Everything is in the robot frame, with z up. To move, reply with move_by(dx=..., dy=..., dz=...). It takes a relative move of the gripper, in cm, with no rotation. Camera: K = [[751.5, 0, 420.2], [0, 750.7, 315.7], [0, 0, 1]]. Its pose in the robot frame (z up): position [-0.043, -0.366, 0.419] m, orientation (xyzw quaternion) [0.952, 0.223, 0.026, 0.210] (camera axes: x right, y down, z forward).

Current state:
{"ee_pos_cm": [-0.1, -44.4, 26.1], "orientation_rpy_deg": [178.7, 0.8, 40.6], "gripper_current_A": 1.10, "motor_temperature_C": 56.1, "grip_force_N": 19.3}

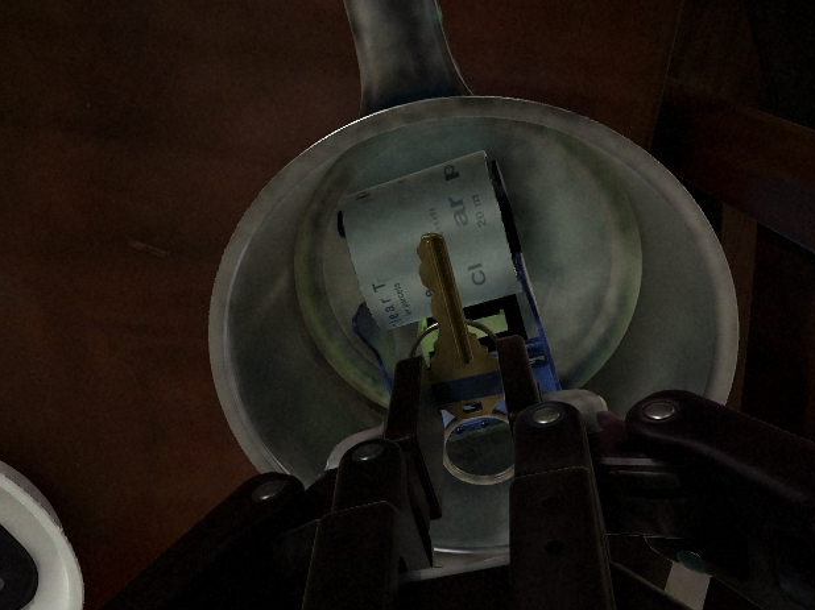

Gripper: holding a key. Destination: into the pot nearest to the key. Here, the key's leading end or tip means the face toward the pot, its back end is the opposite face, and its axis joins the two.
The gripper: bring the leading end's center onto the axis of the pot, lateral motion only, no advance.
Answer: move_by(dx=0.4, dy=-0.8, dz=0.0)
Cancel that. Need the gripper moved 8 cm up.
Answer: move_by(dx=0.0, dy=0.0, dz=8.0)
